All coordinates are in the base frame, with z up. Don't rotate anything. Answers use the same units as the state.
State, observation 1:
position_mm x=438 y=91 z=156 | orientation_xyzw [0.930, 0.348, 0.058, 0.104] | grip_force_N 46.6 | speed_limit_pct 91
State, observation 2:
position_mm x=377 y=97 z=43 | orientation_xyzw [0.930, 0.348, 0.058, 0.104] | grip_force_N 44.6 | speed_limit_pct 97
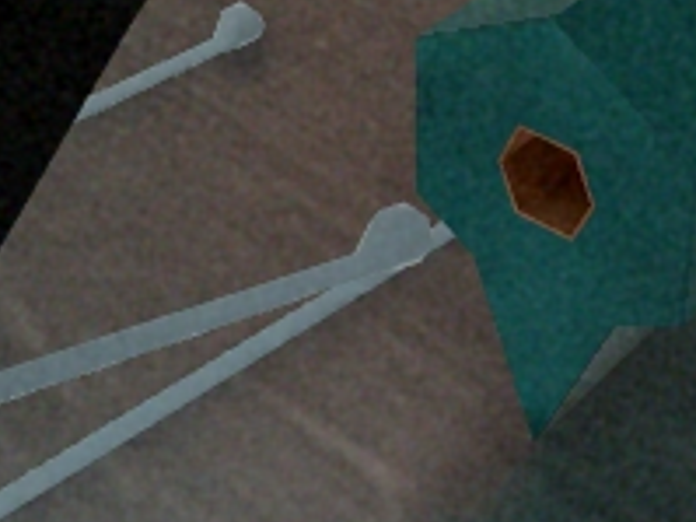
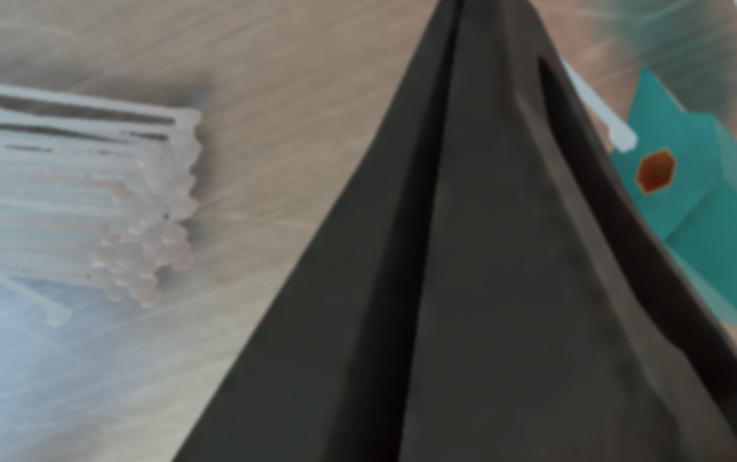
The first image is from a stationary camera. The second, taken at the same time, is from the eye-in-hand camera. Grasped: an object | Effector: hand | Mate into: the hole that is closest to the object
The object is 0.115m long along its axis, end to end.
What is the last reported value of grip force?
44.6 N
